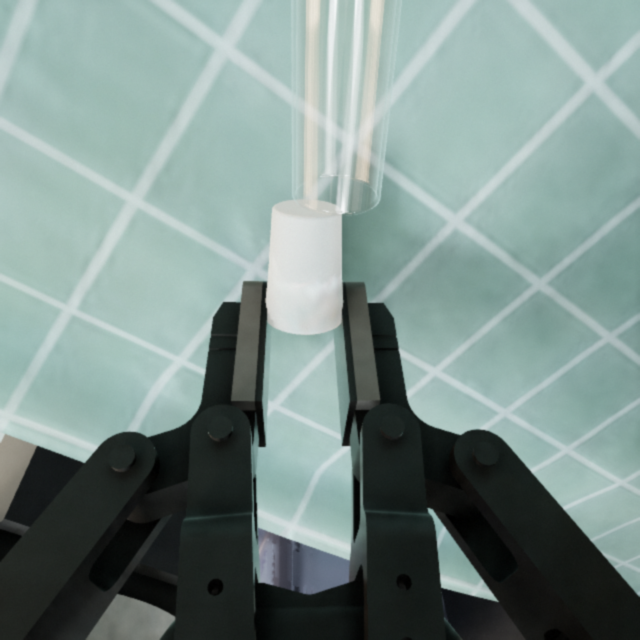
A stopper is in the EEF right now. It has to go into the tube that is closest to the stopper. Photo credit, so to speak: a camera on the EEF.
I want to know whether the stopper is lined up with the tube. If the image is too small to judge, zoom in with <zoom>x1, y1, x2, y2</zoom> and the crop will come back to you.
<zoom>160, 160, 400, 400</zoom>
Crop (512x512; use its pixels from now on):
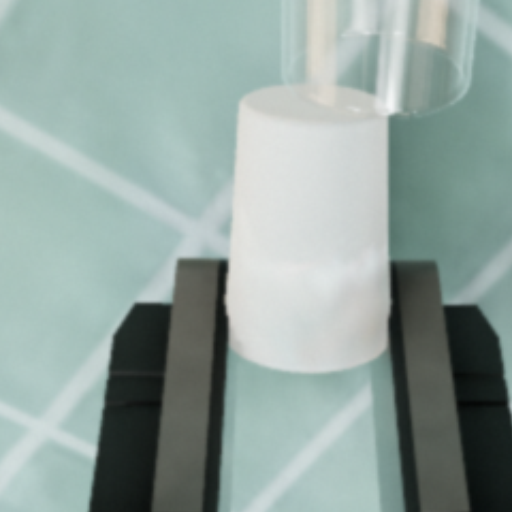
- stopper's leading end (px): (313, 100)
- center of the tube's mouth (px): (375, 75)
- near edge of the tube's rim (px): (376, 116)
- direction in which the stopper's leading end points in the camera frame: [0.04, -0.89, -0.45]
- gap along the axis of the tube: 3 mm
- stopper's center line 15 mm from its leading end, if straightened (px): (311, 218)
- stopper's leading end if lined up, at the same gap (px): (374, 102)
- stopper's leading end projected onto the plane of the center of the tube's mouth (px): (314, 73)

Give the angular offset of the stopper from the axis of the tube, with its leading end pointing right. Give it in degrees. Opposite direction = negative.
0

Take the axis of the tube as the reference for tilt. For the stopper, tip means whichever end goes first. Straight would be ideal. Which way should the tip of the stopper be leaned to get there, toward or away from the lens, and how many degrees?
Toward the lens, 12°

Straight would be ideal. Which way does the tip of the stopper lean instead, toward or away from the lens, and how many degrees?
Away from the lens, 12°
